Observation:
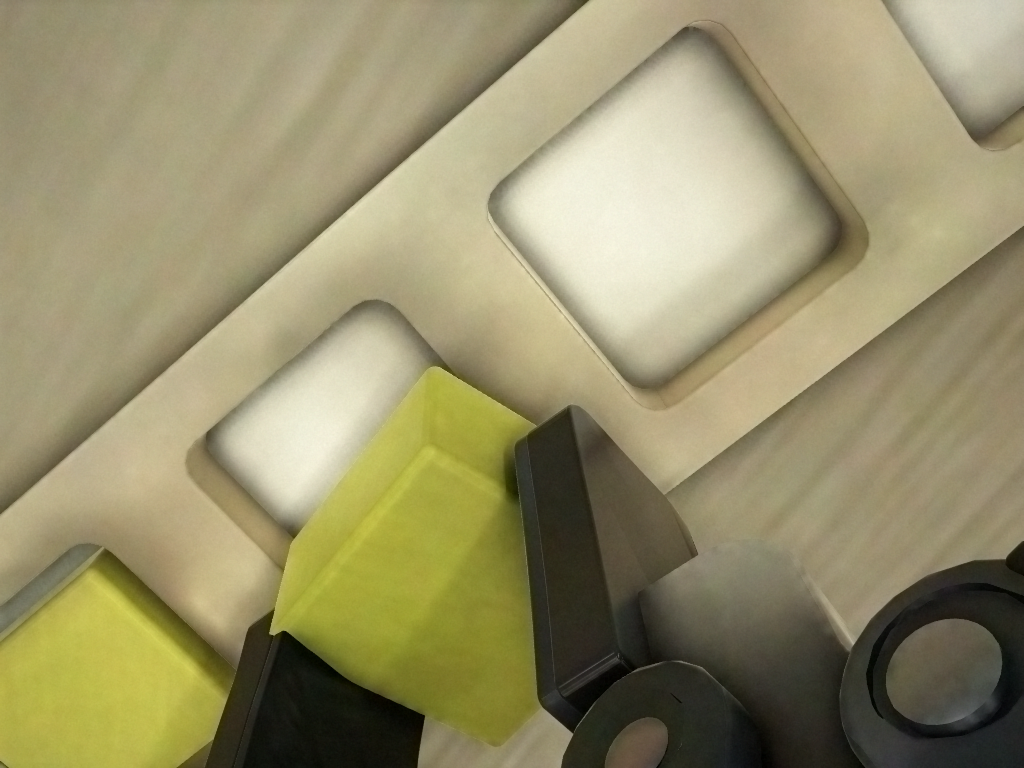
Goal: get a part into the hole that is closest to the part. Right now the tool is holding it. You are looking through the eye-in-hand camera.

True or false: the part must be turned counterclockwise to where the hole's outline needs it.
False

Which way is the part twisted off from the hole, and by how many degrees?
Counterclockwise, 15°

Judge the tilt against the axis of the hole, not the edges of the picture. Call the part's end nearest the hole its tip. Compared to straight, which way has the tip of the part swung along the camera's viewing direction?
Toward the camera

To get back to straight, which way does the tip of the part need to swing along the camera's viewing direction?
Away from the camera

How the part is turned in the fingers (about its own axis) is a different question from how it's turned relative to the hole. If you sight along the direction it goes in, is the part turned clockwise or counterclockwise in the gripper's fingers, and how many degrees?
Counterclockwise, 14 degrees

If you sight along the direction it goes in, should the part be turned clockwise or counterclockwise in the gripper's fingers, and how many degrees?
Clockwise, 14 degrees

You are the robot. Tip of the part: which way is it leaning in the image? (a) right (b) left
b

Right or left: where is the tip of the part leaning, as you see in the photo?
left

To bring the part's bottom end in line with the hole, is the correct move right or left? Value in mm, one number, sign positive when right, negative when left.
-13

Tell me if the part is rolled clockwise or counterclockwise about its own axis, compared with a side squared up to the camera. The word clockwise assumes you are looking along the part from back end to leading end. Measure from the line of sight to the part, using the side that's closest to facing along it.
Clockwise
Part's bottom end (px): [467, 516]
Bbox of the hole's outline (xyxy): [170, 285, 561, 648]
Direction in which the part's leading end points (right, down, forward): [-0.04, -0.51, 0.86]
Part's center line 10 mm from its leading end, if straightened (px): [465, 555]
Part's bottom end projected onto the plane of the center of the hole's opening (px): [468, 477]
